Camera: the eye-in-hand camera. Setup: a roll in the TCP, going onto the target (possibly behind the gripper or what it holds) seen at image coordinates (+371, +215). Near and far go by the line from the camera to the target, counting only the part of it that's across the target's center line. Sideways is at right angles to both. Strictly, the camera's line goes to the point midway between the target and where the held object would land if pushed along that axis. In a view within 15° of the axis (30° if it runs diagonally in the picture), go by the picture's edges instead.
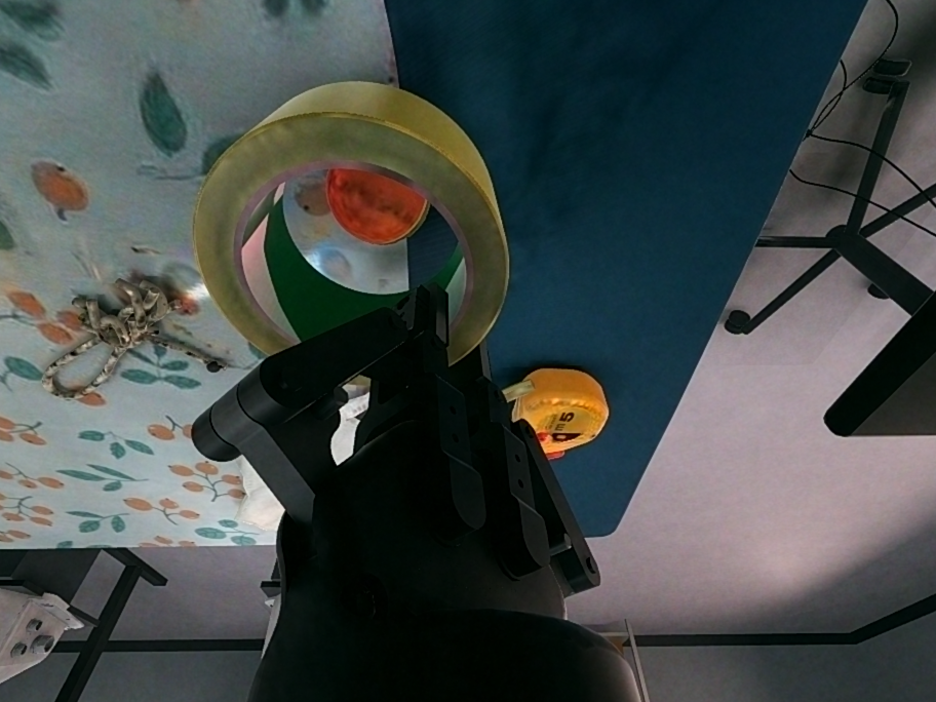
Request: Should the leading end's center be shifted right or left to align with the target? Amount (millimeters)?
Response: left, 2 mm
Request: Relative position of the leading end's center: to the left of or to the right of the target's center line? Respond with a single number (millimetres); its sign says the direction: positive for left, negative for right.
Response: -2
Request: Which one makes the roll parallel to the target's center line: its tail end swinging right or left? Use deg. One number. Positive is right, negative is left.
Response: 0
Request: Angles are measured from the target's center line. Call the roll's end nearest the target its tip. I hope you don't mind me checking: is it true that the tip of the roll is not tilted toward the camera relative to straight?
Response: Yes
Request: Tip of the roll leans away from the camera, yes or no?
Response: Yes
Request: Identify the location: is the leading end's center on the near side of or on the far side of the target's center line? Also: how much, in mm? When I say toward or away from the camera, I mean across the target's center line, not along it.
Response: near side, 2 mm
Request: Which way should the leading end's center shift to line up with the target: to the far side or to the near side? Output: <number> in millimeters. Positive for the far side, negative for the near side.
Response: 2
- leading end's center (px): (374, 220)
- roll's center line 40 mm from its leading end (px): (360, 268)
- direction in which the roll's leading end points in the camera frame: [-0.04, -0.63, 0.78]
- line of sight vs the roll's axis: 26°
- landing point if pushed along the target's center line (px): (376, 213)
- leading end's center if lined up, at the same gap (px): (369, 222)
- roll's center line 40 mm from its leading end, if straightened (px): (357, 275)
